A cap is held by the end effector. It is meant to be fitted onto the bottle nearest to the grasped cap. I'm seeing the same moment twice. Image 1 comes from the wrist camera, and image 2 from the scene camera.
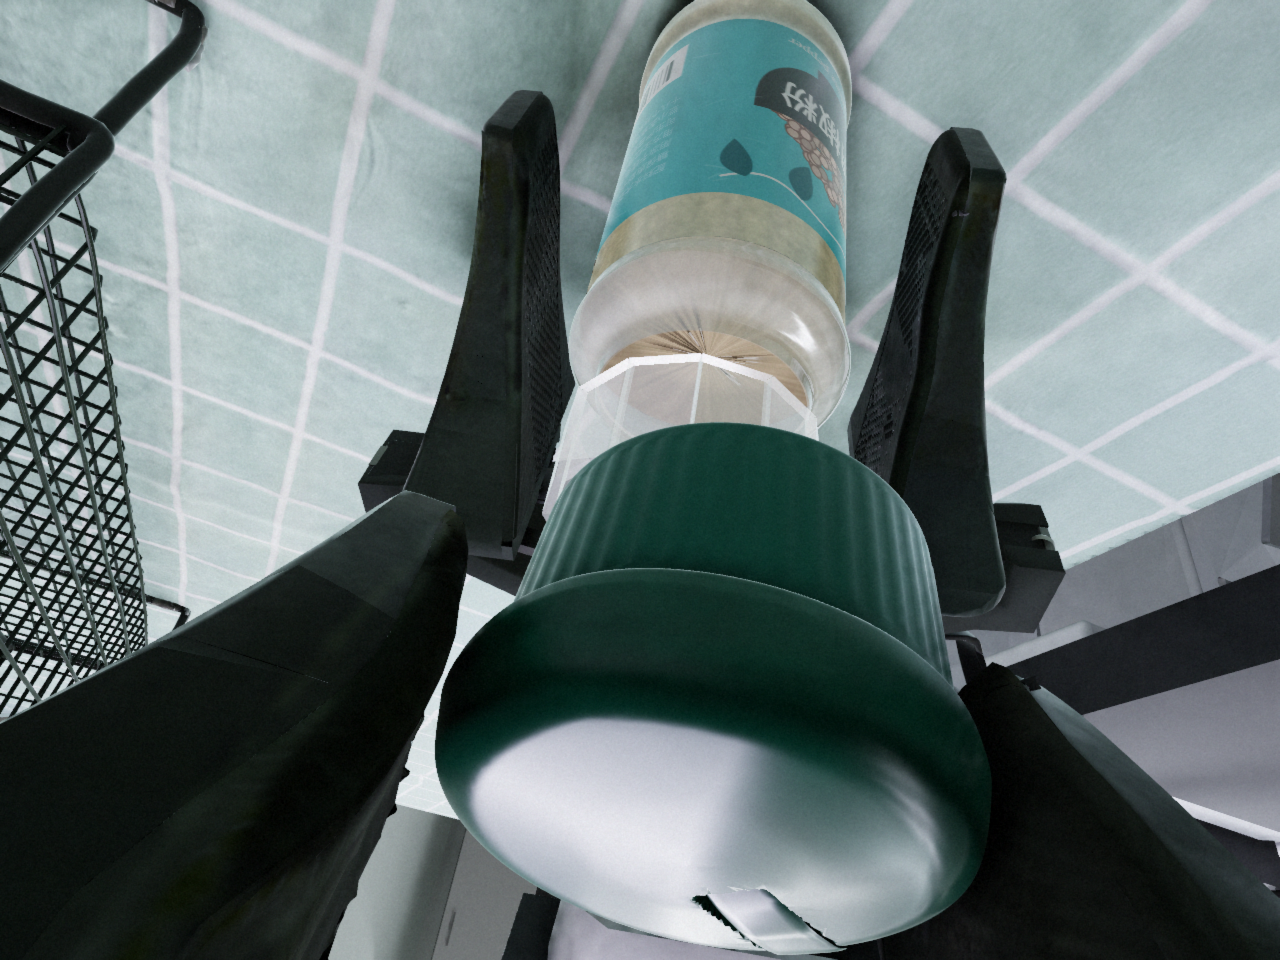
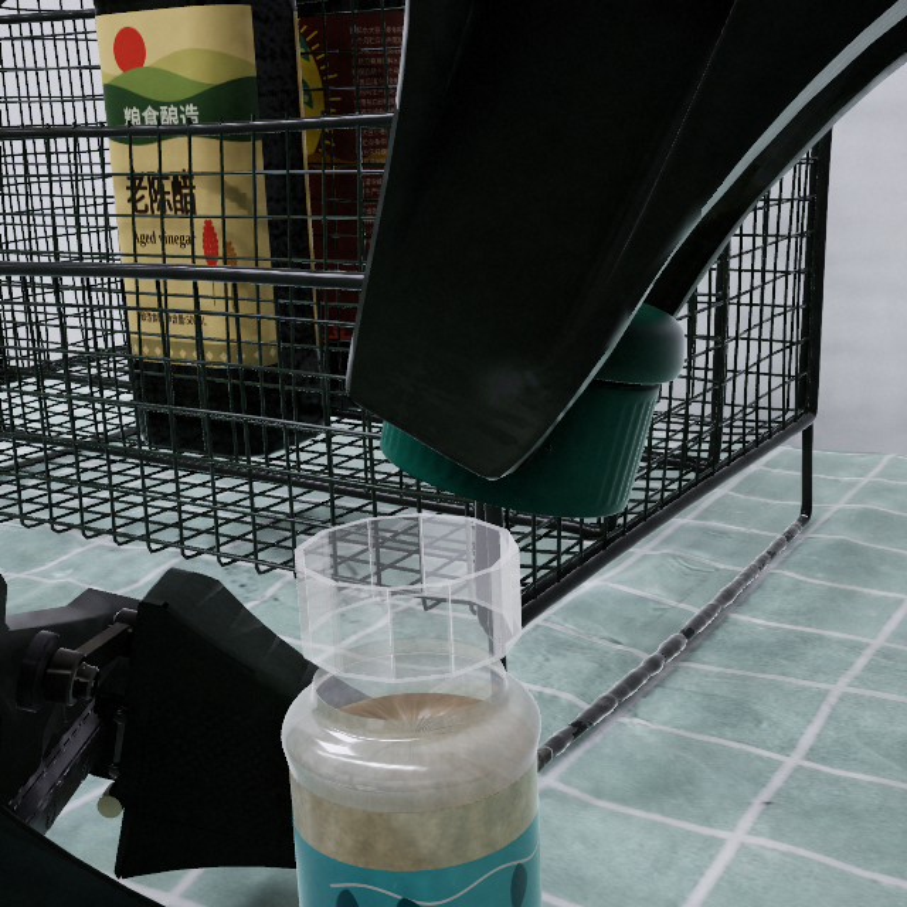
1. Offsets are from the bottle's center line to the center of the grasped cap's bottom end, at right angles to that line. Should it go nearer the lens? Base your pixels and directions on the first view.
No

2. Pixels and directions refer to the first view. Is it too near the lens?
Yes

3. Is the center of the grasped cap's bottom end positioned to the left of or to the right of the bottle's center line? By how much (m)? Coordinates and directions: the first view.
right, 0.0057 m

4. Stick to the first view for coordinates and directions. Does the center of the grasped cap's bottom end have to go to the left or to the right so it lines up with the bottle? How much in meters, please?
left, 0.0057 m

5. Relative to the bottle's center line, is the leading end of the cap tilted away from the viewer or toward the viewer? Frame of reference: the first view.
away

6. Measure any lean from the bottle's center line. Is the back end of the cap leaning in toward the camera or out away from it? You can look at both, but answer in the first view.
toward

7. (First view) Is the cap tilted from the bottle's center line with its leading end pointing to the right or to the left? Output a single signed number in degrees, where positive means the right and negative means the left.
+2

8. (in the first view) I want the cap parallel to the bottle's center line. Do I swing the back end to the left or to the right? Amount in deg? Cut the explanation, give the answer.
right, 2°

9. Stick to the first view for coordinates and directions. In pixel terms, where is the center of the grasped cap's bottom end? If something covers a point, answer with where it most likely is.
[730, 576]

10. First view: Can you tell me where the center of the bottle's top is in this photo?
[677, 533]

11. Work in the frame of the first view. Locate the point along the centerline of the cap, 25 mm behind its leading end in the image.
[694, 861]

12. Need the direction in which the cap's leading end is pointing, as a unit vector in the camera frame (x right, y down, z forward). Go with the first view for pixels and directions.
[0.18, -0.62, 0.76]

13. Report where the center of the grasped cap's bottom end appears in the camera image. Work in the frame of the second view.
[503, 472]

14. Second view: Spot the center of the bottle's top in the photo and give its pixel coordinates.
[404, 548]

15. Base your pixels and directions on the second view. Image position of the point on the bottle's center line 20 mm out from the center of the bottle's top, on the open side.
[397, 407]

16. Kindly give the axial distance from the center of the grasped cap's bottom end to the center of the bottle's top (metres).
0.0124 m

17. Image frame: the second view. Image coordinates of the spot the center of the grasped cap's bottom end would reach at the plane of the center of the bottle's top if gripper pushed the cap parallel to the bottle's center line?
[506, 561]

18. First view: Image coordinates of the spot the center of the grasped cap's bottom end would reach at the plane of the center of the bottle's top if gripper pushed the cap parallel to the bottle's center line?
[741, 463]
